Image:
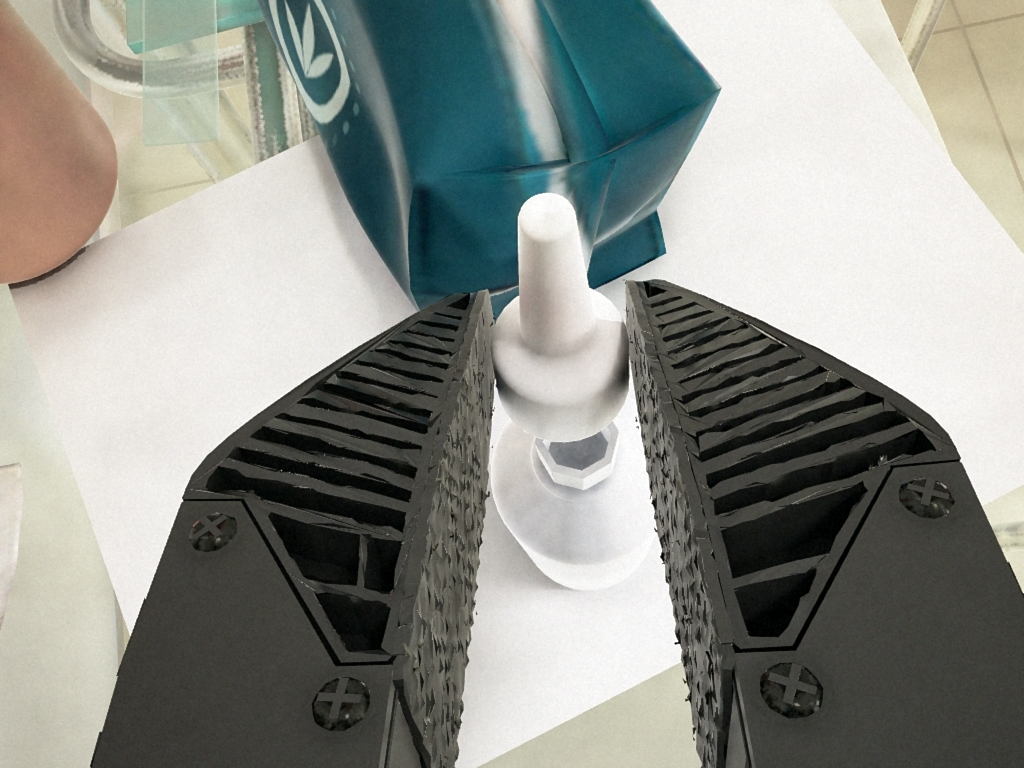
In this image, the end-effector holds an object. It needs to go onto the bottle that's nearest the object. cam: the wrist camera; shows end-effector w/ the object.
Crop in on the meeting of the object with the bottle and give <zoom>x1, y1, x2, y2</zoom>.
<zoom>370, 130, 730, 490</zoom>
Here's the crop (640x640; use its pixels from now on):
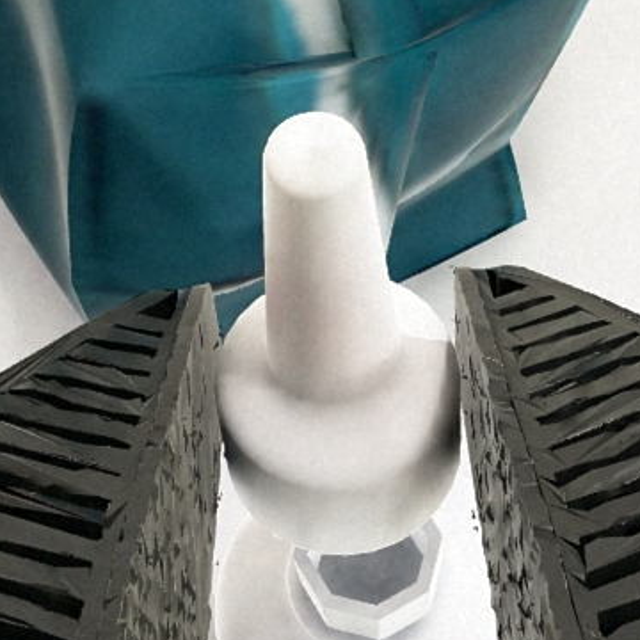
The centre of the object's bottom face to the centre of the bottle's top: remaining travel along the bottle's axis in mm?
Can't tell exactly when looking along the axis: about 20 to 37 mm. A side view would settle it.
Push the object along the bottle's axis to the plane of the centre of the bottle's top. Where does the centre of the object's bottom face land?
(354, 525)
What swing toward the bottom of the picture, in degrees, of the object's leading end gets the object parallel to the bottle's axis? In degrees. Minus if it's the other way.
-9
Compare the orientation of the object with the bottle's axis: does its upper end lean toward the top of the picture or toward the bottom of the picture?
up
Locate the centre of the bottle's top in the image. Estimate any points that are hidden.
(368, 546)
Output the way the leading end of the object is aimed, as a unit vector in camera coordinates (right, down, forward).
[0.09, 0.43, 0.90]
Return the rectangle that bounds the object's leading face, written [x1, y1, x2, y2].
[228, 350, 460, 559]
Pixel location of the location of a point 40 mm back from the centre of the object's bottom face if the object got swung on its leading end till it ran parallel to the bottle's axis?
(316, 262)
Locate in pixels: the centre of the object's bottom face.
(343, 452)
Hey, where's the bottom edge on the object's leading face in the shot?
(344, 560)
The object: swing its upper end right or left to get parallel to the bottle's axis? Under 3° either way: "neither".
neither
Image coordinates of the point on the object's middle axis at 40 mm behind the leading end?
(315, 167)
